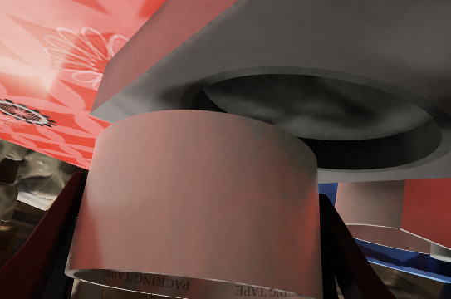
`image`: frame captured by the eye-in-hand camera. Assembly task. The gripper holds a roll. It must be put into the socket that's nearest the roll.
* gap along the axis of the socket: 20.1 mm
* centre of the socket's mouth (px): (302, 132)
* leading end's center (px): (203, 167)
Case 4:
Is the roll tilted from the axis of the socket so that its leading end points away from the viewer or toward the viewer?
away
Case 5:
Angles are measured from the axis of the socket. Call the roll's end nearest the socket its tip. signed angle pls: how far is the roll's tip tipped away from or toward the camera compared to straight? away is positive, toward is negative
+9°
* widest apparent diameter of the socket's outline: 253 px
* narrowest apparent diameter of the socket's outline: 91 px
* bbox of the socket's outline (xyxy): [190, 73, 441, 169]
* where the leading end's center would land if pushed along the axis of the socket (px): (215, 119)
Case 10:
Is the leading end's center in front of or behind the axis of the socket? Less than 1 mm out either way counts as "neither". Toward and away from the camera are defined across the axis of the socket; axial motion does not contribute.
behind
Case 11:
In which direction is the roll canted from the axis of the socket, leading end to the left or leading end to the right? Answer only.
left
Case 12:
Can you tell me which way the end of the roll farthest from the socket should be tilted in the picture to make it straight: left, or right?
Left
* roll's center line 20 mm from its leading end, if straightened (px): (190, 218)
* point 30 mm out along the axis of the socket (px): (288, 211)
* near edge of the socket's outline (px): (333, 78)
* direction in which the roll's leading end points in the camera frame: [0.11, -0.90, 0.43]
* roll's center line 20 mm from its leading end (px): (198, 217)
